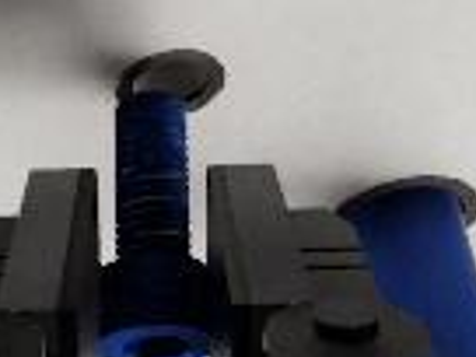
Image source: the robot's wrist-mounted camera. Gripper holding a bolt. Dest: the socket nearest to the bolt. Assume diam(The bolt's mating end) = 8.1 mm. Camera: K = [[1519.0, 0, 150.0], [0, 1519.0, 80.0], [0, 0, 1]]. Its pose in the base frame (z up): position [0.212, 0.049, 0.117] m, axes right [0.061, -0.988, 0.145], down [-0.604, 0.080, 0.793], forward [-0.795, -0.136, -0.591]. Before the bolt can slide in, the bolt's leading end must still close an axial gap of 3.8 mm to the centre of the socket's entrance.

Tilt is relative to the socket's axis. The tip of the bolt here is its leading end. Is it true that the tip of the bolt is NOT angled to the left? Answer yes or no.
yes
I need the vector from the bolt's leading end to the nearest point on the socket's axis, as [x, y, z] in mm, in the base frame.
[-1.4, -3.1, 0.0]
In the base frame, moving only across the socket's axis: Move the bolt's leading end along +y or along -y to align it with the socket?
-y
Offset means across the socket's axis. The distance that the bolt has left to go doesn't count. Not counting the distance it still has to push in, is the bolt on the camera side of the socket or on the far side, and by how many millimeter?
On the camera side, 1.9 mm.
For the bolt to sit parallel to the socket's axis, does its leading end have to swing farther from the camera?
Yes
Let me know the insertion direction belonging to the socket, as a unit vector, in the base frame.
[0.00, 0.00, -1.00]
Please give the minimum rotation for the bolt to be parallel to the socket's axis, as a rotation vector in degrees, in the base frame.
[7, 7, 0]
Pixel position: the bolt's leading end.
(150, 106)
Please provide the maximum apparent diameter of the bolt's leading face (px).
73 px
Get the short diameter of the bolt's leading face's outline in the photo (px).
36 px
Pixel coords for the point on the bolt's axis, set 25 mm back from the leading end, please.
(155, 317)
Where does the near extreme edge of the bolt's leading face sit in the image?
(145, 88)
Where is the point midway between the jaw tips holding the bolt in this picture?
(154, 282)
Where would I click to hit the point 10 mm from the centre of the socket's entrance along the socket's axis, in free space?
(185, 157)
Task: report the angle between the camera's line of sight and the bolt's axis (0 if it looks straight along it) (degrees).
60°
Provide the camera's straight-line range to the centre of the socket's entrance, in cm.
17.3 cm
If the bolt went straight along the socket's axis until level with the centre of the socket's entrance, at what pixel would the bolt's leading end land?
(145, 79)
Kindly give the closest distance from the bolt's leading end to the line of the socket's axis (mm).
3.4 mm
